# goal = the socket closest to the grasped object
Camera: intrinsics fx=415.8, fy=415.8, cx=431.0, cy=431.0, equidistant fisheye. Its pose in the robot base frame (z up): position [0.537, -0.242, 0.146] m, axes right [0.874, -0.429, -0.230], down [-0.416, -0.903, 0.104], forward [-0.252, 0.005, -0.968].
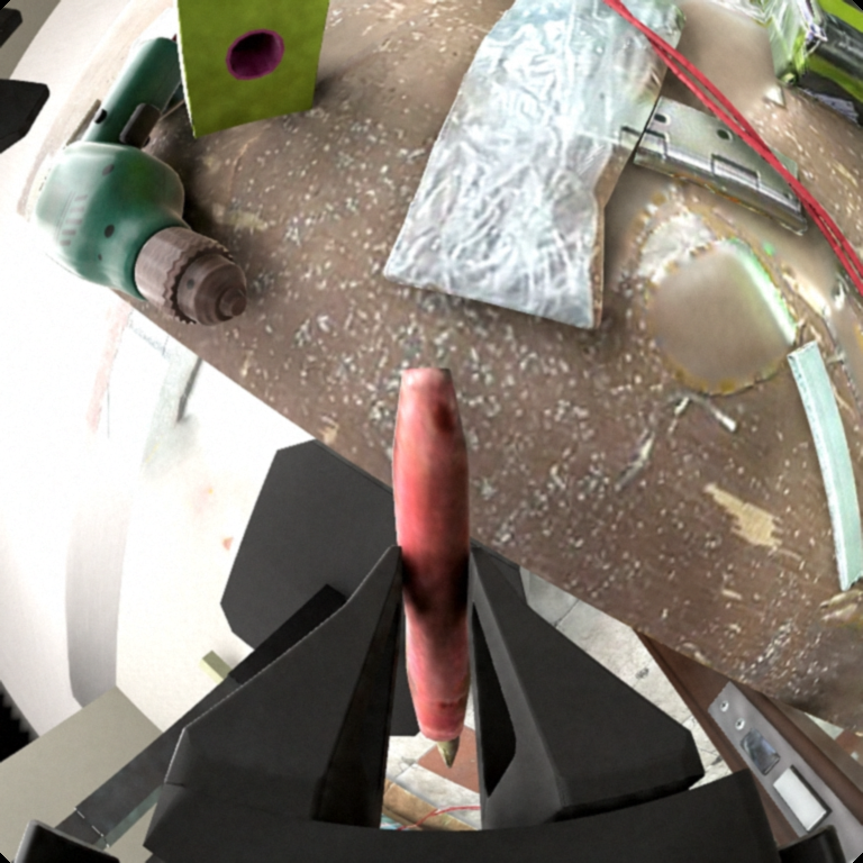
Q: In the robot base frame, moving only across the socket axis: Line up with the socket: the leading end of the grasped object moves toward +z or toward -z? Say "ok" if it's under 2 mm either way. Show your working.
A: Move to the right ≈ -4.5 mm, along [0.97, 0.00, -0.22]
Move away from the viewer ≈ -5.0 mm, along [-0.22, 0.00, -0.97]
z: -4.5 × -0.22 + -5.0 × -0.97 = 5.8 mm
So: +z
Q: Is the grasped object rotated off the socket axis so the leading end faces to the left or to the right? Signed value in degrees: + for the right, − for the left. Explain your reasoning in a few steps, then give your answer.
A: Leading end at (425, 370)
50 mm back along its center line: (431, 557)
If it were straight, that would be at (506, 541)
The difference has a component of 74.8 px to the left
At about 3.72 px/mm, that's 74.8 / 3.72 = 20.1 mm
Its rear end leans asin(20.1 / 50) = 24° that way, so its leading end points to the right
So: 24
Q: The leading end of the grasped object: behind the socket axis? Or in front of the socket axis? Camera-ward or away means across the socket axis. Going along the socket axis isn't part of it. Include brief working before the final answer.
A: Leading end at (425, 370), socket at (255, 55)
Gap along the axis ≈ 145.0 mm
Pushed straight in, it lands at (269, 58)
Its miss has a component of 9.2 px away from the viewer
Scale that way ≈ 1.82 px/mm
Offset = 9.2 / 1.82 = 5.1 mm
So: behind
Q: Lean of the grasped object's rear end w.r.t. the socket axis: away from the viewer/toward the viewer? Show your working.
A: If it were straight, the grasped object would be seen about 82° from end-on
It's seen about 84° from end-on
Its rear end leans 84 - 82 = 2° away from the viewer, so its leading end points toward the viewer
So: away
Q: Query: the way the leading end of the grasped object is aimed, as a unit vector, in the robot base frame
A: [0.40, 0.91, -0.05]
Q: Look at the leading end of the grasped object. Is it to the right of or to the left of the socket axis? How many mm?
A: 4.5 mm right
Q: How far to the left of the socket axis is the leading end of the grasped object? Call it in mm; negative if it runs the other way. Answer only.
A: -4.5
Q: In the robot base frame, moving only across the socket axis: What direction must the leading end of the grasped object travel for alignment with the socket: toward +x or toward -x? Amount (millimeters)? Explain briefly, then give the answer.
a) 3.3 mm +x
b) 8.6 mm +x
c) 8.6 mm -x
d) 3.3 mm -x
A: Move to the right ≈ -4.5 mm, along [0.97, 0.00, -0.22]
Move away from the viewer ≈ -5.0 mm, along [-0.22, 0.00, -0.97]
x: -4.5 × 0.97 + -5.0 × -0.22 = -3.3 mm
So: d
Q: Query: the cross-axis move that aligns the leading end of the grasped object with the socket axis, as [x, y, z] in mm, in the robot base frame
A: [-3.3, 0.0, 5.9]
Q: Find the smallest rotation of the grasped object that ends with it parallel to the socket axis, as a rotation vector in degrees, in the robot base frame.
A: [3, 0, 24]
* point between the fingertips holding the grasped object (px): (435, 563)
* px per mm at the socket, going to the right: 2.6
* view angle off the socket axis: 33°
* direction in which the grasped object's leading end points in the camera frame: [-0.03, -1.00, -0.05]
